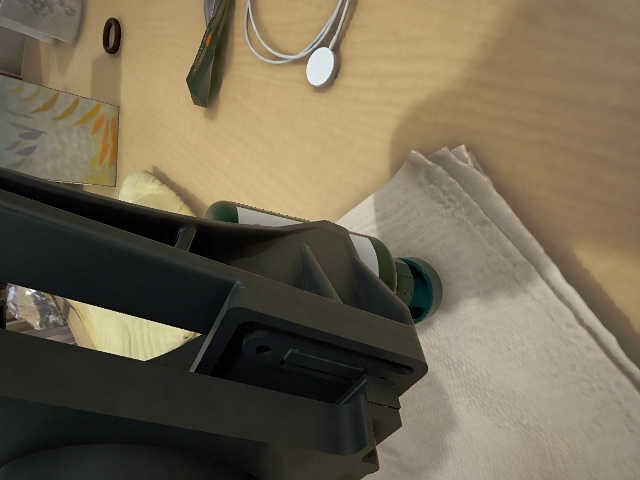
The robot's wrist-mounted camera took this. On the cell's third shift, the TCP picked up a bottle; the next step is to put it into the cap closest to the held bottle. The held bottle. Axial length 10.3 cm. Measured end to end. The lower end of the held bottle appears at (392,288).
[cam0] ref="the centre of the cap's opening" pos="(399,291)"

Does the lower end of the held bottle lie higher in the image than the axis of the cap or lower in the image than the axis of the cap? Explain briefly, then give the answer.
Leading end at (392,288), cap at (399,291)
Gap along the axis ≈ 8.8 mm
Pushed straight in, it lands at (399,286)
Its miss has a component of 5.3 px up in the image
Scale that way ≈ 1.8 px/mm
Offset = 5.3 / 1.8 = 2.9 mm
Answer: Higher
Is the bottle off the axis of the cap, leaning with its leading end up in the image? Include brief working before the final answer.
Leading end at (392,288)
10 mm back along its center line: (377,286)
If it were straight, that would be at (383,290)
The difference has a component of 5.6 px up in the image
At about 1.92 px/mm, that's 5.6 / 1.92 = 2.9 mm
Its tail end leans asin(2.9 / 10) = 17° that way, so its leading end points down in the image
Answer: No
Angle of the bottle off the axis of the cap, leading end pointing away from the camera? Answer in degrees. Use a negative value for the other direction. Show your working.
Leading end at (392,288)
10 mm back along its center line: (377,286)
If it were straight, that would be at (383,290)
The difference has a component of 5.0 px away from the camera
At about 1.66 px/mm, that's 5.0 / 1.66 = 3.0 mm
Its tail end leans asin(3.0 / 10) = 17° that way, so its leading end points towards the camera
Answer: -17
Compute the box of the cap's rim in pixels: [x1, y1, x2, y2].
[372, 261, 429, 322]
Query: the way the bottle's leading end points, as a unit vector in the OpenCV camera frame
[0.86, 0.18, 0.47]
